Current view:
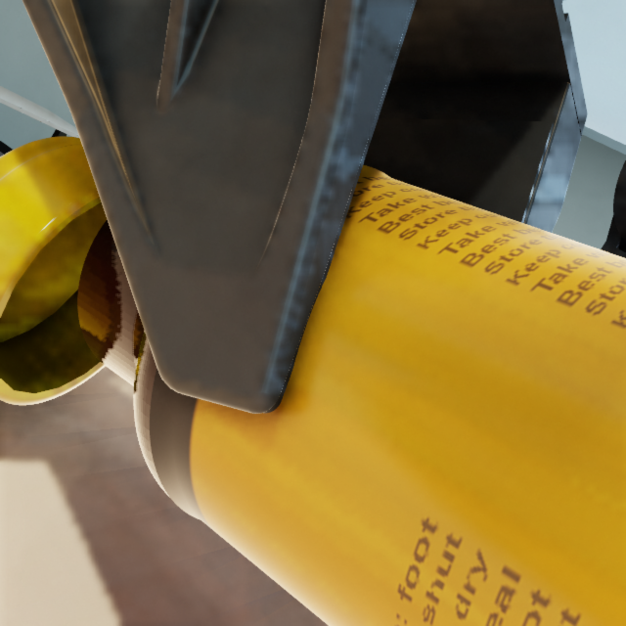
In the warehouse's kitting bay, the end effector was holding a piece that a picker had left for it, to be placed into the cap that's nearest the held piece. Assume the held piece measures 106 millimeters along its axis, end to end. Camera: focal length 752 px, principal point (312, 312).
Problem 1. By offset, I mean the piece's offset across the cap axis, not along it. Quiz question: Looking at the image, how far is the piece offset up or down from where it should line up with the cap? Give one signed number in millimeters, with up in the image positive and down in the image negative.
+9.4 mm
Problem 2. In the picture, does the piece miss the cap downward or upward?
It misses upward in the picture.
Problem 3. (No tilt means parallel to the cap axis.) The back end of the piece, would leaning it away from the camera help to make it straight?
Yes
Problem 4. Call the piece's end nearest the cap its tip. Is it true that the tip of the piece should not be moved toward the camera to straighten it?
No
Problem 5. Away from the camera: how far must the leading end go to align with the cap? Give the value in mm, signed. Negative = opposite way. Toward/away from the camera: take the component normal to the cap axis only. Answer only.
-0.5
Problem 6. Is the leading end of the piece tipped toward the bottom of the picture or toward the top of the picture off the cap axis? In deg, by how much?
Down, 3.5 degrees
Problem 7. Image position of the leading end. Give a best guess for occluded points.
(174, 278)
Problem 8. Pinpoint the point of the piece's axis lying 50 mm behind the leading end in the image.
(451, 433)
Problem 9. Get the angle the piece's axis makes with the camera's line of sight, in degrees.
44.5 degrees
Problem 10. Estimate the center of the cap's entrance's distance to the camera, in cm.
11.9 cm
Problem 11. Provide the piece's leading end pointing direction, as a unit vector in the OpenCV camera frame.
[-0.73, -0.37, 0.57]
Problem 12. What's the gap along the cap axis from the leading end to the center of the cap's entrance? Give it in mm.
8.7 mm
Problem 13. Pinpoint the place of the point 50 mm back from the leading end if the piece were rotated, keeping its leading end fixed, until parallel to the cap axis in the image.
(455, 478)
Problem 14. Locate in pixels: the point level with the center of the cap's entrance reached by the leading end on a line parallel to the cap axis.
(132, 248)
